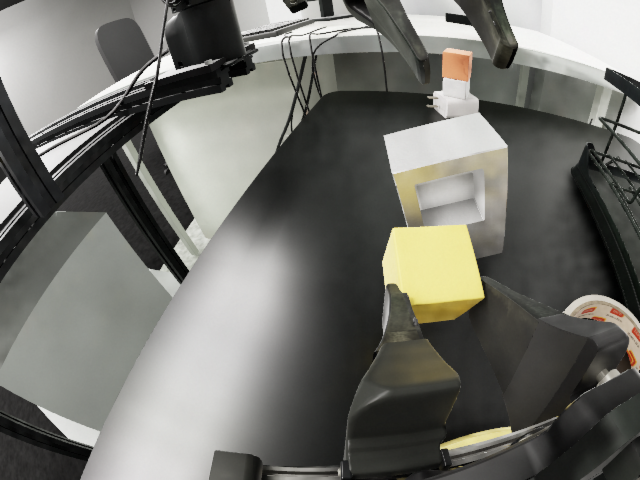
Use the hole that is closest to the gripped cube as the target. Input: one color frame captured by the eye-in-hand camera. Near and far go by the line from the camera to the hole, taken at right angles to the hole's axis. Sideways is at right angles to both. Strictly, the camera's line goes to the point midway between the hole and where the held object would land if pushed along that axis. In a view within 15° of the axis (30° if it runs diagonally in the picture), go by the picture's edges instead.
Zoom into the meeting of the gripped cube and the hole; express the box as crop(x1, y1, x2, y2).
crop(270, 70, 520, 320)
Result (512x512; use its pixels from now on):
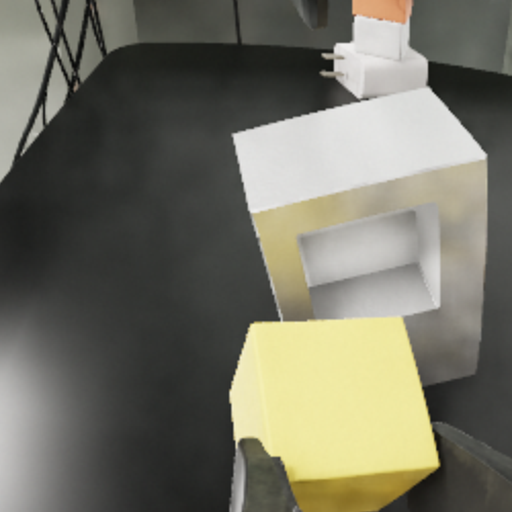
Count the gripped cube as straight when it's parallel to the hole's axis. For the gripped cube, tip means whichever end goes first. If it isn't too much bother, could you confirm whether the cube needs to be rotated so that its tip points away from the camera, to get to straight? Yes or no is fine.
Yes
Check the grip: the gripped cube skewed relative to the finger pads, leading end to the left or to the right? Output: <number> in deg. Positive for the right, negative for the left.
0.0
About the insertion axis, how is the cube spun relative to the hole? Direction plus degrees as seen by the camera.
CW 20.0°
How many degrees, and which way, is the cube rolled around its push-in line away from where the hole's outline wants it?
20.0° clockwise.
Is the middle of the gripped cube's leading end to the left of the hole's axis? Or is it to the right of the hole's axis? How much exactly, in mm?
left, 21.4 mm
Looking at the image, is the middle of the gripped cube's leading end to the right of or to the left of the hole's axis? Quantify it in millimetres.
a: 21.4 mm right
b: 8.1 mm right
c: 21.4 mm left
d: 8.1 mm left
c
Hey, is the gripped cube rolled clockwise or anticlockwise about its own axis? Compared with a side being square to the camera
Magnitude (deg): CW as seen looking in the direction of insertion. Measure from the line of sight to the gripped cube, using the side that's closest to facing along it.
clockwise, 19.6°
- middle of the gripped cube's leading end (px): (310, 356)
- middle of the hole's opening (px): (375, 273)
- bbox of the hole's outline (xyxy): [295, 200, 440, 335]
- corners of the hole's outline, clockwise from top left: (295, 234), (438, 200), (440, 307), (317, 335)
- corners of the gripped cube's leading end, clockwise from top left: (250, 320), (404, 314), (356, 383), (228, 391)
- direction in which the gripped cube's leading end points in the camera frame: [-0.03, -0.88, 0.48]
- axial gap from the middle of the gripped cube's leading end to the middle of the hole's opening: 25.6 mm
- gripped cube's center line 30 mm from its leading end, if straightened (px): (331, 466)
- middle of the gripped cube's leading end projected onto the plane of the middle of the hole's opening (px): (294, 283)
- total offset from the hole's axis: 22.0 mm
